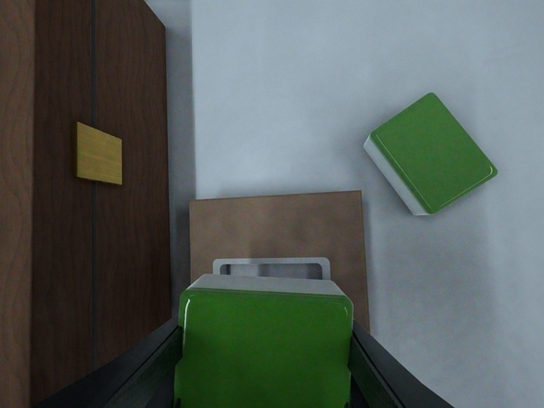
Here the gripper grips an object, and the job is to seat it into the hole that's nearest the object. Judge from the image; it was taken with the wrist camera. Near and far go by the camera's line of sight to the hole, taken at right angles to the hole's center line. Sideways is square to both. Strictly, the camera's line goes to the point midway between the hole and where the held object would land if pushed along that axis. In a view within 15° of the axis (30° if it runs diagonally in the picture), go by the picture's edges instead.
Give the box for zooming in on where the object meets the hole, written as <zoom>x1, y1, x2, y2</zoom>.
<zoom>170, 138, 440, 408</zoom>
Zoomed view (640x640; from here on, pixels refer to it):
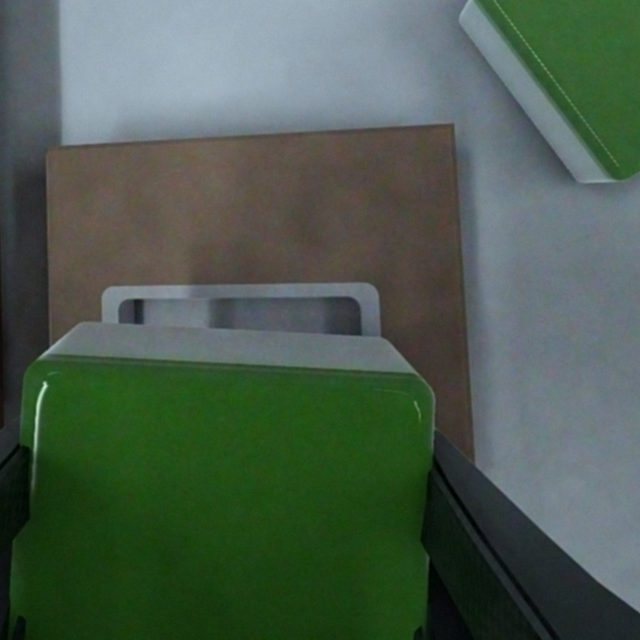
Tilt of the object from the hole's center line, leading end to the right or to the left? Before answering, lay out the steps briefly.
Leading end at [227, 441]
20 mm back along its center line: [223, 503]
If it were straight, that would be at [196, 499]
The difference has a component of 25.1 px to the right
At about 7.77 px/mm, that's 25.1 / 7.77 = 3.2 mm
Its rear end leans asin(3.2 / 20) = 9° that way, so its leading end points to the left
Answer: left
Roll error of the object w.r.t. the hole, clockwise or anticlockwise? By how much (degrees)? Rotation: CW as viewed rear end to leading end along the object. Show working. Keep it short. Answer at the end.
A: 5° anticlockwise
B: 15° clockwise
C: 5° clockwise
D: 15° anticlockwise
Across its leading end, its midline runs from [69, 433] to [385, 450]
Matched to the hole, that would run from [69, 448] to [385, 435]
So it's rolled about 5° clockwise
Answer: C
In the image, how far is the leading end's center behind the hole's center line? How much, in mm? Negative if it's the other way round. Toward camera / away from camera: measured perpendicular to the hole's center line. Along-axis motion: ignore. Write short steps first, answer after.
Leading end at [227, 441], hole at [238, 389]
Gap along the axis ≈ 32.9 mm
Pushed straight in, it lands at [258, 382]
Its miss has a component of 16.3 px toward the viewer
Scale that way ≈ 4.59 px/mm
Offset = 16.3 / 4.59 = 3.6 mm
Answer: -3.6
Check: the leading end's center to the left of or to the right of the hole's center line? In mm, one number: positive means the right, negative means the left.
3.0
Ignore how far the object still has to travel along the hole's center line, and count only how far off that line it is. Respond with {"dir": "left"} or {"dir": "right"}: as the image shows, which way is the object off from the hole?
{"dir": "right"}
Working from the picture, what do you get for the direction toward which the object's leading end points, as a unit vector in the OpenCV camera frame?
[0.00, 0.04, 1.00]
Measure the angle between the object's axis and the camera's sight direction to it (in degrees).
22°
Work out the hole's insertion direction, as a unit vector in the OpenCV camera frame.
[0.18, 0.06, 0.98]
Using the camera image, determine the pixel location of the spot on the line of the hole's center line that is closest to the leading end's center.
[201, 449]
